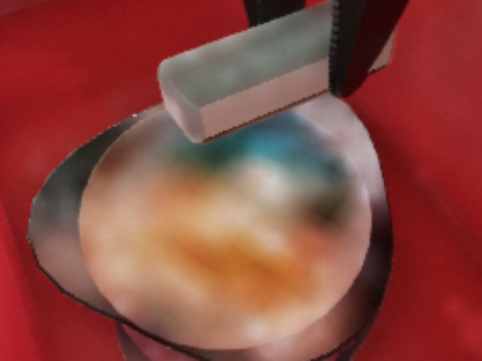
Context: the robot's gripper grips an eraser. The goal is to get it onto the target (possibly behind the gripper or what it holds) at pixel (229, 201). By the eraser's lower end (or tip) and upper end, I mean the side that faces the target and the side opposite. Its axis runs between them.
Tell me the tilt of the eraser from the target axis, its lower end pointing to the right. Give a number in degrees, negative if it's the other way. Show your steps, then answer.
Lower end at x=279, y=91
10 mm back along its center line: x=278, y=29
If it were straight, that would be at x=286, y=38
The difference has a component of 7.7 px to the left
At about 7.05 px/mm, that's 7.7 / 7.05 = 1.1 mm
Its upper end leans asin(1.1 / 10) = 6° that way, so its lower end points to the right
So: 6
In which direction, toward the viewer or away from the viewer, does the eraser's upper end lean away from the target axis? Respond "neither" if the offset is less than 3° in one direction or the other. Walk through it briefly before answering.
Lower end at x=279, y=91
10 mm back along its center line: x=278, y=29
If it were straight, that would be at x=286, y=38
The difference has a component of 10.4 px away from the viewer
At about 4.91 px/mm, that's 10.4 / 4.91 = 2.1 mm
Its upper end leans asin(2.1 / 10) = 12° that way, so its lower end points toward the viewer
So: Away
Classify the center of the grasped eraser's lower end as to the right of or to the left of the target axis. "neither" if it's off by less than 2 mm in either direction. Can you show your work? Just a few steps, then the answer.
Lower end at x=279, y=91, target at x=229, y=201
Gap along the axis ≈ 14.9 mm
Pushed straight on, it lands at x=272, y=150
Its miss has a component of 40.3 px to the right
Scale that way ≈ 5.36 px/mm
Offset = 40.3 / 5.36 = 7.5 mm
So: Right
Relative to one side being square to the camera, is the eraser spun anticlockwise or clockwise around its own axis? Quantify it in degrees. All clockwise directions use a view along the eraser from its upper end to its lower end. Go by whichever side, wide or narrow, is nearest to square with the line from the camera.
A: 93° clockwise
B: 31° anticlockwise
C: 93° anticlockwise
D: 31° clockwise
B
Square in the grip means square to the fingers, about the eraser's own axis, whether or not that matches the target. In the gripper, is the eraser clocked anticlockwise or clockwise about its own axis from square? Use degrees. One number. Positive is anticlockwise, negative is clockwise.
-18
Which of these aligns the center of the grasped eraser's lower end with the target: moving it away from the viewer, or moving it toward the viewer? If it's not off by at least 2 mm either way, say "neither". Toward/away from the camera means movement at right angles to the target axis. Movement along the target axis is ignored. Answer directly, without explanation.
Toward
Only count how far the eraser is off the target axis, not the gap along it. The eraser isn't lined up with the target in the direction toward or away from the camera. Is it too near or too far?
Too far
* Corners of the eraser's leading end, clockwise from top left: x=165, y=112, x=348, y=41, x=394, y=71, x=196, y=153
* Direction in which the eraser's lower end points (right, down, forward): [0.11, 0.60, 0.79]
